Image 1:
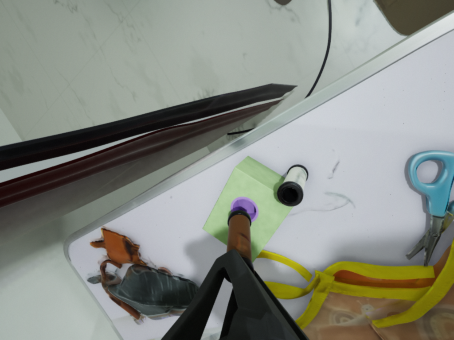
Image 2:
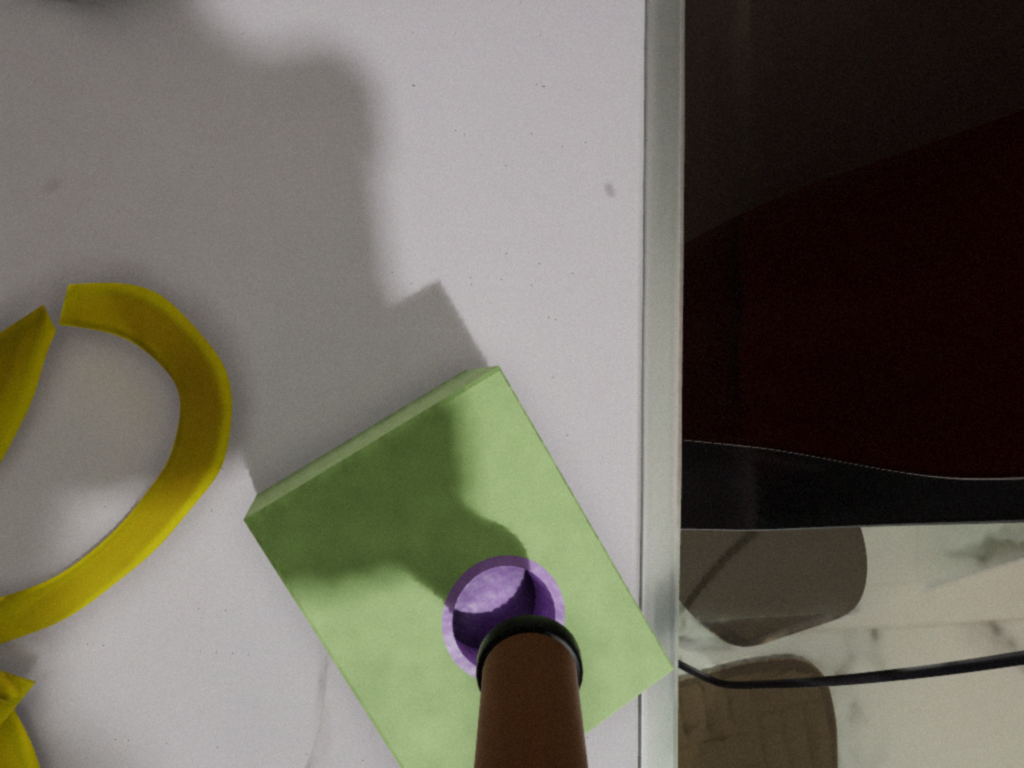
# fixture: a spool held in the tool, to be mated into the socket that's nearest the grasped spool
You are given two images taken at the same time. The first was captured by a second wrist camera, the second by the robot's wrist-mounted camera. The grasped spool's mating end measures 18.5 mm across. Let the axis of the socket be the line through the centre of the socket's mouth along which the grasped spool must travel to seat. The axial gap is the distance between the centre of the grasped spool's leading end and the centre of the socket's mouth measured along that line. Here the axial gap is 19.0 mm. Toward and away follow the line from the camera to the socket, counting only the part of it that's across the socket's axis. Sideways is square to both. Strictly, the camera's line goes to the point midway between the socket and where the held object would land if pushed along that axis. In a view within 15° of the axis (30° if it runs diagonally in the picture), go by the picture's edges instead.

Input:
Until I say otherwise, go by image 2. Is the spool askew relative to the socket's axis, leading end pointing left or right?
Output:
Right

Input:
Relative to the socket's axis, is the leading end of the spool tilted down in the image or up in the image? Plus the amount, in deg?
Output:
14° up

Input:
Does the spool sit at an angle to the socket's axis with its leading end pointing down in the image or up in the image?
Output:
Up

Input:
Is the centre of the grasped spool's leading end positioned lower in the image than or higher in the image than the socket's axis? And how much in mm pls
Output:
2.2 mm lower

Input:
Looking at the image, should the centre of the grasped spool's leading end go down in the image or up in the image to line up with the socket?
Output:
Up
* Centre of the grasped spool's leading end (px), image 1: (239, 219)
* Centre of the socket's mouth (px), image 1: (244, 210)
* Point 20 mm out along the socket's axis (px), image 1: (236, 221)
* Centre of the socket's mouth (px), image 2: (504, 619)
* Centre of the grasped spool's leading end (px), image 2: (529, 660)
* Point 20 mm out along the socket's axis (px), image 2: (530, 649)
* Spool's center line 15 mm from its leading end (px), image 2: (531, 712)
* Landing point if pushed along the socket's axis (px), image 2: (504, 630)
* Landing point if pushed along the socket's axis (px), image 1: (246, 209)
